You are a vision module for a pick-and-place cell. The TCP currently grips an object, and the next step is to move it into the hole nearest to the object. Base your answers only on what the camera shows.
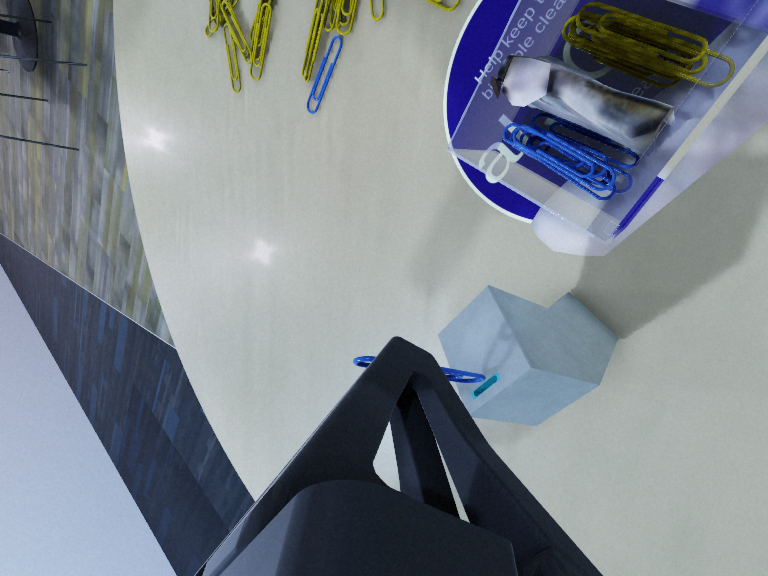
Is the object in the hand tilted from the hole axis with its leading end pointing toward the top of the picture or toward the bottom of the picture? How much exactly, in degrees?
2° up

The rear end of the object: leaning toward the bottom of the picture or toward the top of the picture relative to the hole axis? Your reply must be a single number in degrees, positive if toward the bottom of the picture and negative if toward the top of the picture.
2

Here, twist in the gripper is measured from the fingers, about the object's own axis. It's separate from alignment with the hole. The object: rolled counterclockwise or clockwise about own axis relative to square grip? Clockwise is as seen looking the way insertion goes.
Clockwise

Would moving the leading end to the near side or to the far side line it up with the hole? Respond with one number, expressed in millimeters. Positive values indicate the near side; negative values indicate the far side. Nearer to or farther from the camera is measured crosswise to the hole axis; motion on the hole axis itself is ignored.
1

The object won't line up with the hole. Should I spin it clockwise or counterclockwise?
Spin it 24° counterclockwise.

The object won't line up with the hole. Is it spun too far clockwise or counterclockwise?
It's spun 24° too far clockwise.

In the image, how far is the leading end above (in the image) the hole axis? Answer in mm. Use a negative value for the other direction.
2

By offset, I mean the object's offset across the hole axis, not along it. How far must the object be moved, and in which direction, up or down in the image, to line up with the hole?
2 mm down
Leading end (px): (480, 380)
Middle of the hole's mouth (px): (485, 386)
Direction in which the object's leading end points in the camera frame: [0.82, 0.24, 0.52]
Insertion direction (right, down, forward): [0.82, 0.26, 0.51]
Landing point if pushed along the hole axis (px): (484, 380)
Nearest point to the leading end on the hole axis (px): (481, 385)
